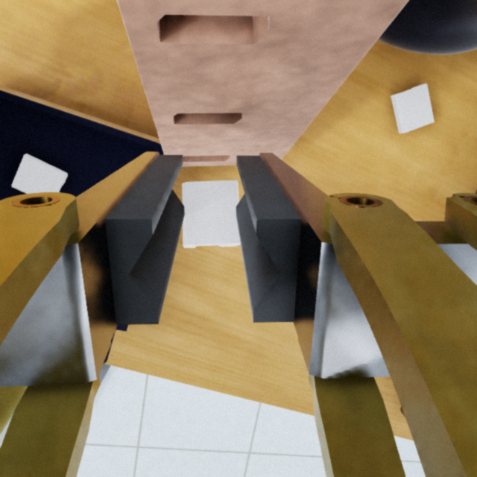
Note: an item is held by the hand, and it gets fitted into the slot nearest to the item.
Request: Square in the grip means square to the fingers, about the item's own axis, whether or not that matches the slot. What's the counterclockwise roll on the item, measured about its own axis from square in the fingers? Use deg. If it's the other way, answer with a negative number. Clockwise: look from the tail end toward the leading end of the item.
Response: 2

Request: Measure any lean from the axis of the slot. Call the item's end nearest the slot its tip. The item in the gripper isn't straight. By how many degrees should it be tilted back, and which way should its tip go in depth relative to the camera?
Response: 9°, tip toward the camera
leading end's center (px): [210, 184]
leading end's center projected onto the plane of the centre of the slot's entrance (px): [207, 119]
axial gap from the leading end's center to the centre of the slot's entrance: 23 mm
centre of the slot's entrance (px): [207, 118]
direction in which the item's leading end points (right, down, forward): [-0.04, -0.98, 0.21]

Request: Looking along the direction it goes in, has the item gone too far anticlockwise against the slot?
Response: Yes

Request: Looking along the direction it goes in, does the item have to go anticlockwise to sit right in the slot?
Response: No
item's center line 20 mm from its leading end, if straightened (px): [213, 240]
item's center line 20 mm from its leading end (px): [212, 239]
